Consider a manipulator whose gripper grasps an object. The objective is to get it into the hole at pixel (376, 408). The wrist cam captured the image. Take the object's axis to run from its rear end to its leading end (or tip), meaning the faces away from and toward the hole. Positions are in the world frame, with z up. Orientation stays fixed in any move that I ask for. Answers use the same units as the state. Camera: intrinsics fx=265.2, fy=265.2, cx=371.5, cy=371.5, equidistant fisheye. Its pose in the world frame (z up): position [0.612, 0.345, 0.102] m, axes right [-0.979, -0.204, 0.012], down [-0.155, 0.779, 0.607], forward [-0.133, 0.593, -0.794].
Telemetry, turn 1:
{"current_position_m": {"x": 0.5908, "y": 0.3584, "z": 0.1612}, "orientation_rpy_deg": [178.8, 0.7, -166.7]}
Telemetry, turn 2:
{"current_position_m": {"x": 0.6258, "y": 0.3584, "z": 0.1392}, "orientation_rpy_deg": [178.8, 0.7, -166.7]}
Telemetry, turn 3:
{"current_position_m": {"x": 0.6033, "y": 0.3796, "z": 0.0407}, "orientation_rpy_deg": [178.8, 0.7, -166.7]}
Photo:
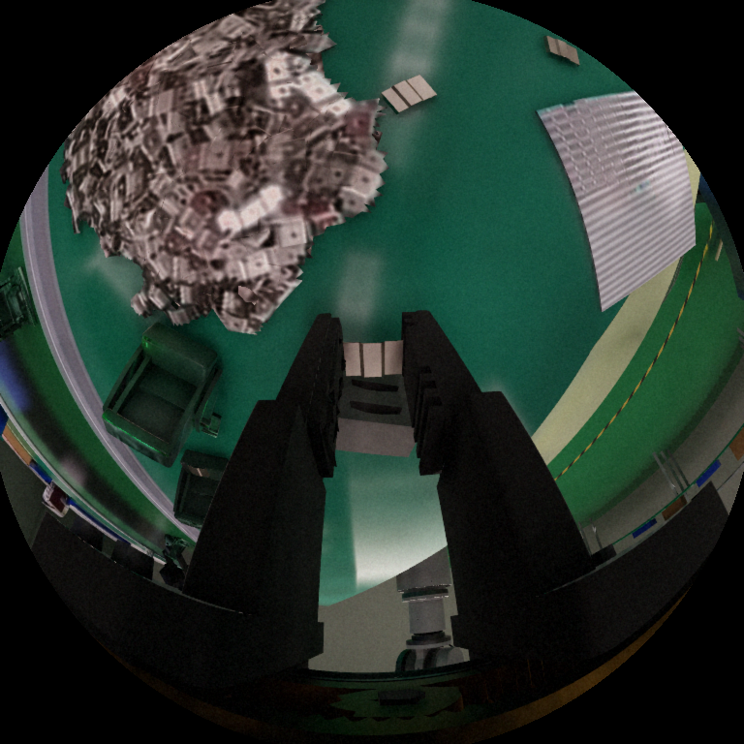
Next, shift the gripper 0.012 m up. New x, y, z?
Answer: {"x": 0.6033, "y": 0.3796, "z": 0.0527}
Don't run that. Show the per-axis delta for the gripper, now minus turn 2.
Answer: {"x": -0.0225, "y": 0.0212, "z": -0.0985}
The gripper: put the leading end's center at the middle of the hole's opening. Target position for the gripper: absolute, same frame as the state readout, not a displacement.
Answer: {"x": 0.5986, "y": 0.3991, "z": 0.0345}
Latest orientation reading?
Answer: [178.8, 0.7, -166.7]
